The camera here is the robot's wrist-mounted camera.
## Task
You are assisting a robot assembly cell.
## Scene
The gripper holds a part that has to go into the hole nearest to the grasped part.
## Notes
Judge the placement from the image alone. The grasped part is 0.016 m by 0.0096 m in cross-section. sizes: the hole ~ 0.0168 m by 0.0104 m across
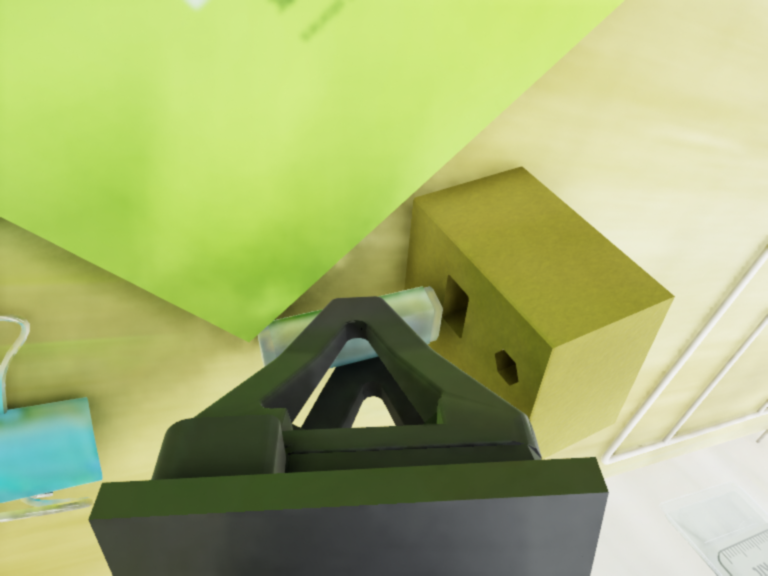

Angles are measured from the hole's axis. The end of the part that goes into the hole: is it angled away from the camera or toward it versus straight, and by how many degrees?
Toward the camera, 8.3°

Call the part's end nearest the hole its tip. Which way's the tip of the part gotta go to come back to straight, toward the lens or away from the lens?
Away

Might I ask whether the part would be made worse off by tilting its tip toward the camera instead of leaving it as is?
Yes

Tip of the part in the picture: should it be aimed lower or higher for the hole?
higher

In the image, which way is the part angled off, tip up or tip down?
Tip down

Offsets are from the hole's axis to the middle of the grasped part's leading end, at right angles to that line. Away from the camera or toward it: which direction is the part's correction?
Toward the camera.

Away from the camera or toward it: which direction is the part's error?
Away from the camera.

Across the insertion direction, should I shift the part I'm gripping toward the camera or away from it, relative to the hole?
I should shift it toward the camera.
